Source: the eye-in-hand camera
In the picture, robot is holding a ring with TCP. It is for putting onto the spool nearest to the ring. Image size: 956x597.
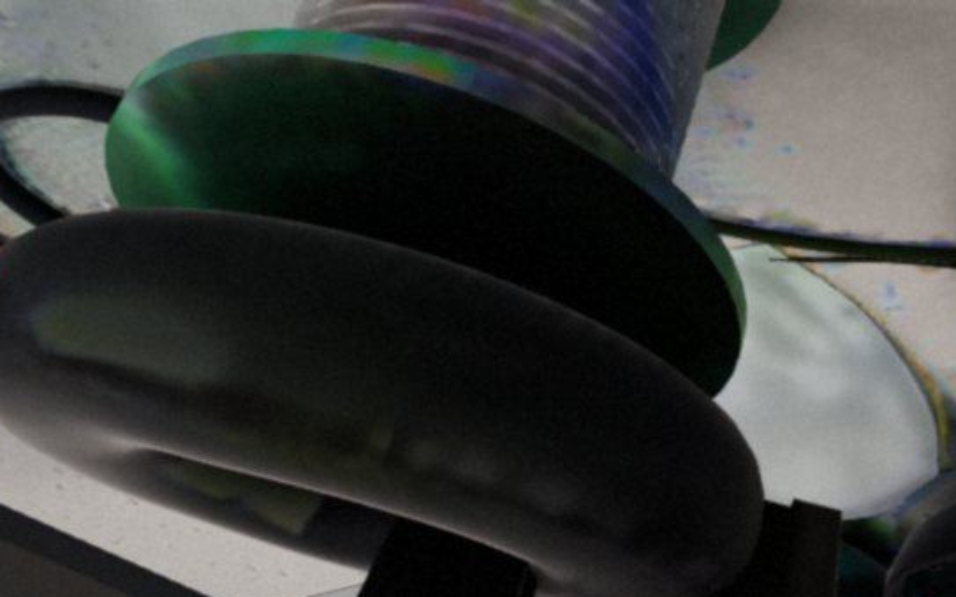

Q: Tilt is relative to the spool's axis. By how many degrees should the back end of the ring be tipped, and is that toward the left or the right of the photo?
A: 4.0°, toward the left.
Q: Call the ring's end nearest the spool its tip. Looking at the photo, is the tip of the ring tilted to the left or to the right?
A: To the left.
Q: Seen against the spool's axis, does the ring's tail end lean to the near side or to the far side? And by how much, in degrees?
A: 10.8° to the far side
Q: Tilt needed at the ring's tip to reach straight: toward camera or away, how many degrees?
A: Away, 10.8°
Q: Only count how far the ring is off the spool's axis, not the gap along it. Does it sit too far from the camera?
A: Yes.
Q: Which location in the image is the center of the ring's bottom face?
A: (385, 363)
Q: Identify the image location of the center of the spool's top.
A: (416, 280)
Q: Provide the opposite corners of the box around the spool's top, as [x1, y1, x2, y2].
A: [107, 56, 740, 436]
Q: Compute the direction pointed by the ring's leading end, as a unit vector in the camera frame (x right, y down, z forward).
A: [0.26, -0.93, 0.25]
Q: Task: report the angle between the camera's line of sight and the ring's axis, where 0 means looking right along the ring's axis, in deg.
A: 77.2
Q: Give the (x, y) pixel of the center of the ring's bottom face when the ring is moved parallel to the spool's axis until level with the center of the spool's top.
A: (412, 291)
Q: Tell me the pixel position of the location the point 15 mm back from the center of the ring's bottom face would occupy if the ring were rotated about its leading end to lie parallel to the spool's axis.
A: (338, 483)
